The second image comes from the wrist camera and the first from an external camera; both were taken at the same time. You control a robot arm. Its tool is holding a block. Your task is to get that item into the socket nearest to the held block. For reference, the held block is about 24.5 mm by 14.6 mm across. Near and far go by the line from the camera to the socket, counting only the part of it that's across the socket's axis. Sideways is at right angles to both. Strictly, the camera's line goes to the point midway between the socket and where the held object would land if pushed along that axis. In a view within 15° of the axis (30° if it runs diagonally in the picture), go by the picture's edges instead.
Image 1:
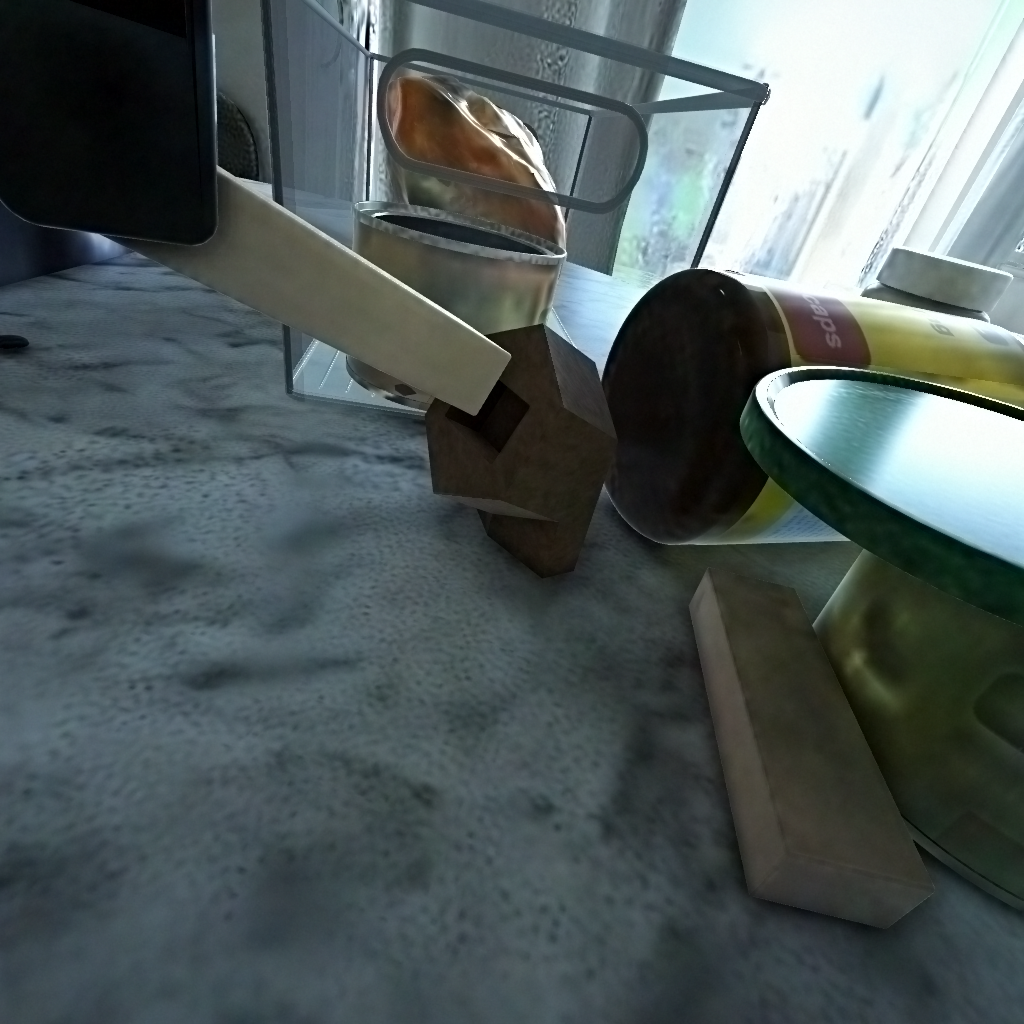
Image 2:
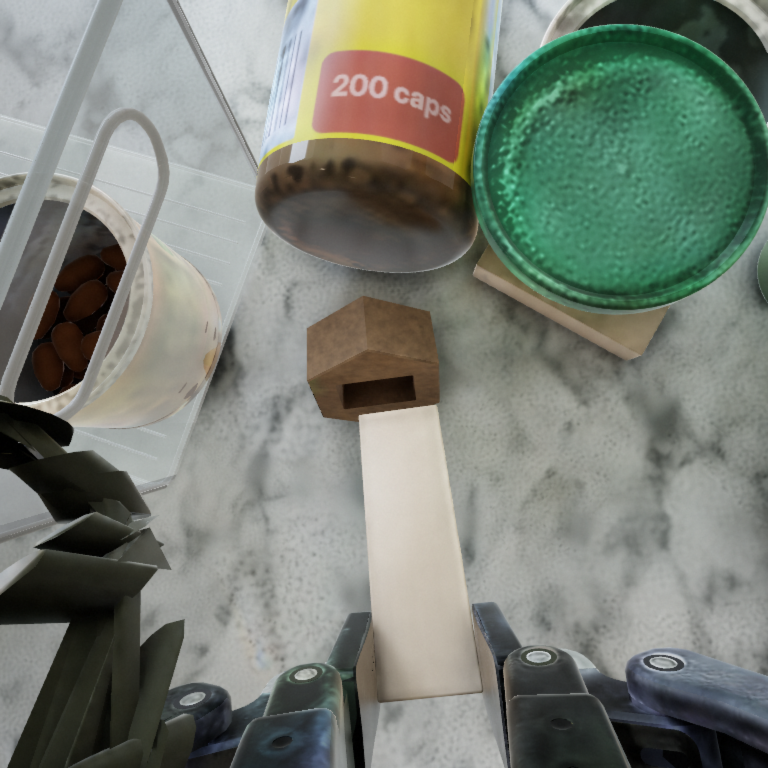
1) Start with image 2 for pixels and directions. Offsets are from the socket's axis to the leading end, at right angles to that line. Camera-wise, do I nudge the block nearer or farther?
farther
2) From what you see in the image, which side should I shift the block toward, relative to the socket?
The left
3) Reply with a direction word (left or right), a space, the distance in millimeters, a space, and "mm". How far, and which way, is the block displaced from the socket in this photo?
right 6.5 mm
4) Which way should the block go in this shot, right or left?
It should go left.
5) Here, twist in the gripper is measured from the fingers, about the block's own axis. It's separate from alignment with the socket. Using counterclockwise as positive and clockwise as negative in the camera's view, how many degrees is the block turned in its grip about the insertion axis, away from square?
+2°
